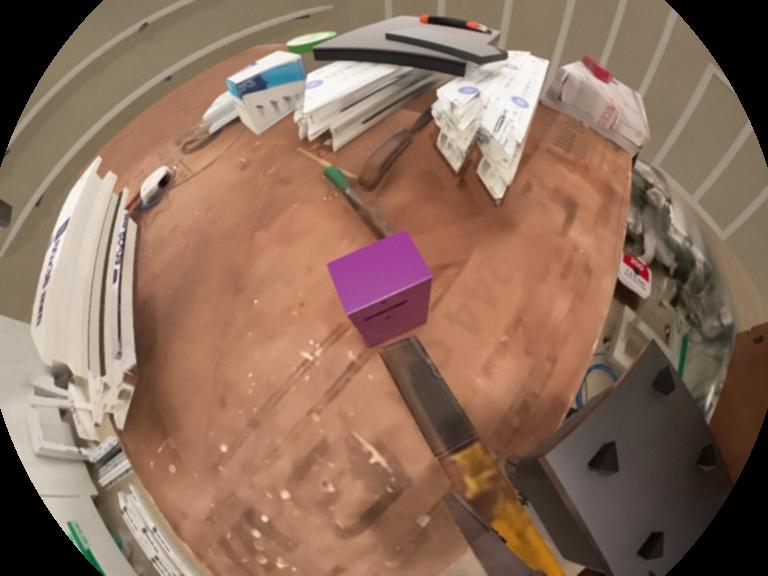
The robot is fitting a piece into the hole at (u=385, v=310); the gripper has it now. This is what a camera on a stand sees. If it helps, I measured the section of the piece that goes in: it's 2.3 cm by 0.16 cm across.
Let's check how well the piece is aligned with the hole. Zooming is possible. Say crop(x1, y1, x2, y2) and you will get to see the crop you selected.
crop(310, 250, 520, 460)
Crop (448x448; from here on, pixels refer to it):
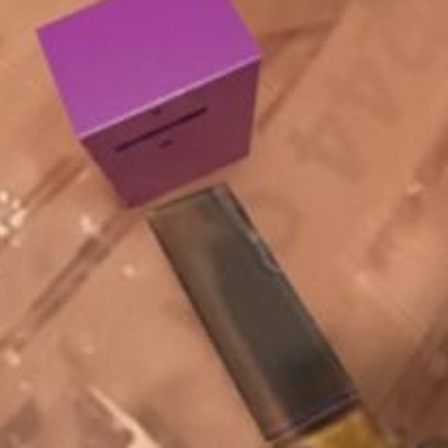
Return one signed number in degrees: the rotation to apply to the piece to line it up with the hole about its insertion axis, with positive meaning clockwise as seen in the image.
-15.5
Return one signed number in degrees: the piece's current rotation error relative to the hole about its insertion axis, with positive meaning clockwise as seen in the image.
15.5
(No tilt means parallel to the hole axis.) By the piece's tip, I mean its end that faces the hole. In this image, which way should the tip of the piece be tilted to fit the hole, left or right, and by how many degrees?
Right, 4.3 degrees
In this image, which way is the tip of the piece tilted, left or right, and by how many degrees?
Left, 4.3 degrees
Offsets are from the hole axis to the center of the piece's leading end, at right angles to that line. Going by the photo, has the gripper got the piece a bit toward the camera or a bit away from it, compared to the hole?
A bit away from the camera, 8.3 mm.
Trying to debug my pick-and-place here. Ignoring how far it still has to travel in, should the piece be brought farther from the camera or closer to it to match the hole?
Closer
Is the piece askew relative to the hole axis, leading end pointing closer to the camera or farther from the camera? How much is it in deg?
Farther, 15.5°
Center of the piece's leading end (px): (185, 197)
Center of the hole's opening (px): (161, 129)
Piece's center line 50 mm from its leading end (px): (286, 369)
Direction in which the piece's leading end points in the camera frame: [-0.41, -0.65, 0.64]
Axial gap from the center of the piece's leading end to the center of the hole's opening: 16.0 mm
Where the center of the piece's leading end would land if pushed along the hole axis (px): (159, 142)
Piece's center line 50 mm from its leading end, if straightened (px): (271, 378)
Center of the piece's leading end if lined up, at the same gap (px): (188, 186)
